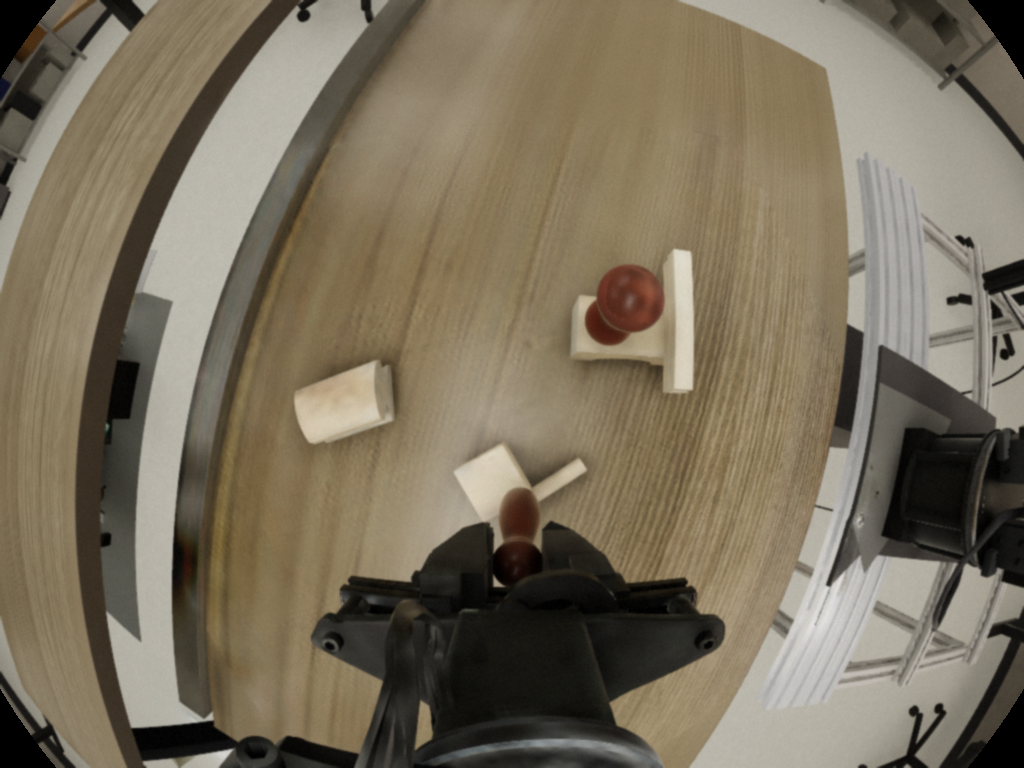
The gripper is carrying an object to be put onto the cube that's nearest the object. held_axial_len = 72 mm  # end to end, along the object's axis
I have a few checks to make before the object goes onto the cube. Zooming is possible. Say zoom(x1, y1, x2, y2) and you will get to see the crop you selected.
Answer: zoom(390, 380, 640, 630)
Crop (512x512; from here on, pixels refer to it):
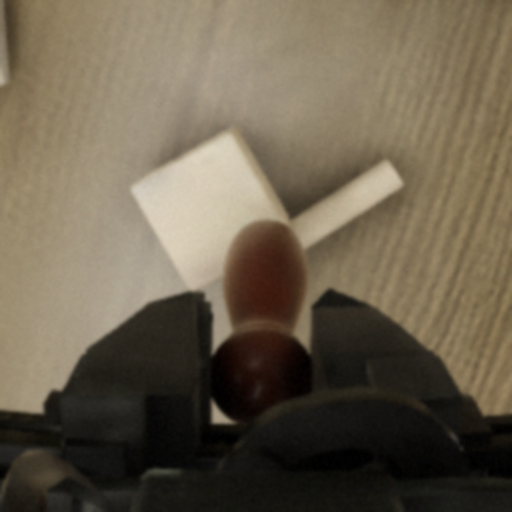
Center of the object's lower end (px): (266, 252)
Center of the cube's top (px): (210, 214)
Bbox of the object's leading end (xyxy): [230, 218, 302, 285]
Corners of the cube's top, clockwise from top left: (128, 189), (231, 131), (292, 238), (190, 294)
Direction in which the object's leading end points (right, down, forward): [0.03, -0.06, 1.00]

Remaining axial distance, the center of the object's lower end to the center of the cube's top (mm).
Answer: Can't tell exactly from nearly end-on: about 0 to 9 mm. A look from the side would settle it.
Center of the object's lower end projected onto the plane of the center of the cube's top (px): (266, 249)
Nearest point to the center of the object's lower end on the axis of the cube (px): (209, 216)

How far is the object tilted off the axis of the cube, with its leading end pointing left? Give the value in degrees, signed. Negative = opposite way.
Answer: -1

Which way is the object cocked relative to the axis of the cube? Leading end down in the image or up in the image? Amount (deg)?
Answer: Up, 8°

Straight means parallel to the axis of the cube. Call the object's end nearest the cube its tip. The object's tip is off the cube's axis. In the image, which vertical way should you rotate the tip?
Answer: Down

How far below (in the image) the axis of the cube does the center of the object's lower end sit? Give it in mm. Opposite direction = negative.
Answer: 8.7

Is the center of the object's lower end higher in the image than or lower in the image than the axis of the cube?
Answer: Lower

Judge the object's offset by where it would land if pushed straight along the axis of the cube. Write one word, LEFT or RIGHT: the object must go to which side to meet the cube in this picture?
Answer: LEFT

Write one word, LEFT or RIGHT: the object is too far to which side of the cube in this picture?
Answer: RIGHT
